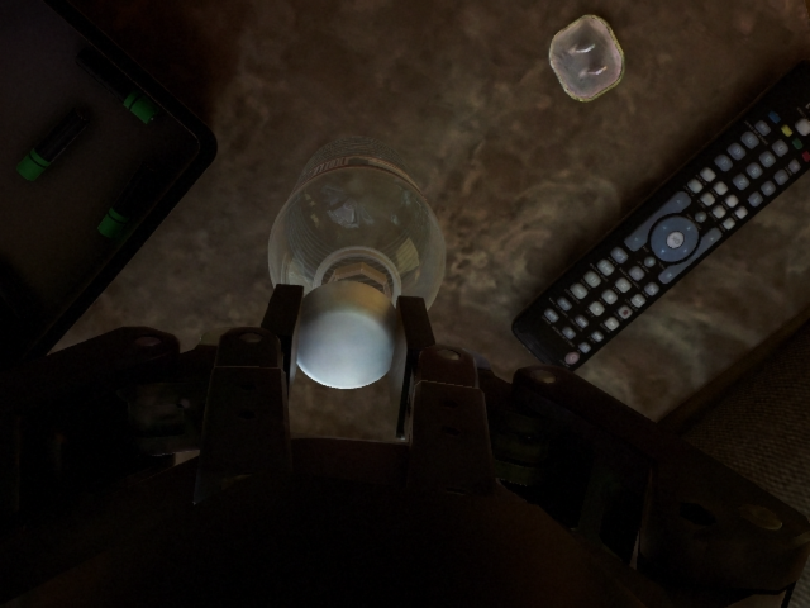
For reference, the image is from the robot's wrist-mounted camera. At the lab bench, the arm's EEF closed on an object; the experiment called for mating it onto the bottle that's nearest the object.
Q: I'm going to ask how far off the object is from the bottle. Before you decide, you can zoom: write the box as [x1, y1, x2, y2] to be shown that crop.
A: [180, 180, 420, 420]
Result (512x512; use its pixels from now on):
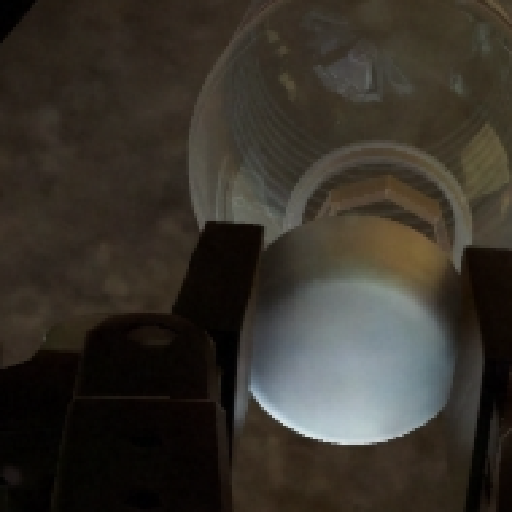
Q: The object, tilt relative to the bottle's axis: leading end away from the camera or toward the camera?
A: toward
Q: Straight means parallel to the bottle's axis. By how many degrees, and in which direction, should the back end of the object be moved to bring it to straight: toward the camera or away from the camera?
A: 14°, toward the camera
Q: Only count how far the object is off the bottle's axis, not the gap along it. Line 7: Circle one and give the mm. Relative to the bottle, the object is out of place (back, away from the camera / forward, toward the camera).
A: Forward, toward the camera, 4.6 mm
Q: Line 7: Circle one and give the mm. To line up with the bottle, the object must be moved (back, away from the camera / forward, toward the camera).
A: Back, away from the camera, 4.6 mm
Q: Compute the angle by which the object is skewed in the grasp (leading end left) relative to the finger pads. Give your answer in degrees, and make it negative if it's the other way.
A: 0
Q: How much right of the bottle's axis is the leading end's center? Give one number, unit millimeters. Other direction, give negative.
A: -2.9
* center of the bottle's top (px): x=378, y=263
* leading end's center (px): x=355, y=308
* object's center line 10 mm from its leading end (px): x=352, y=357
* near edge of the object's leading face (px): x=356, y=212
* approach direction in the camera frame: [-0.06, -0.32, 0.95]
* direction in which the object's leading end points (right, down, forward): [-0.03, -0.54, 0.84]
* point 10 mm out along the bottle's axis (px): x=378, y=287
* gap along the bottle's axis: 31.0 mm
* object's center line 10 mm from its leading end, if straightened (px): x=353, y=338
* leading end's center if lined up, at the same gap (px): x=378, y=344
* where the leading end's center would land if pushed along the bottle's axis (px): x=358, y=231
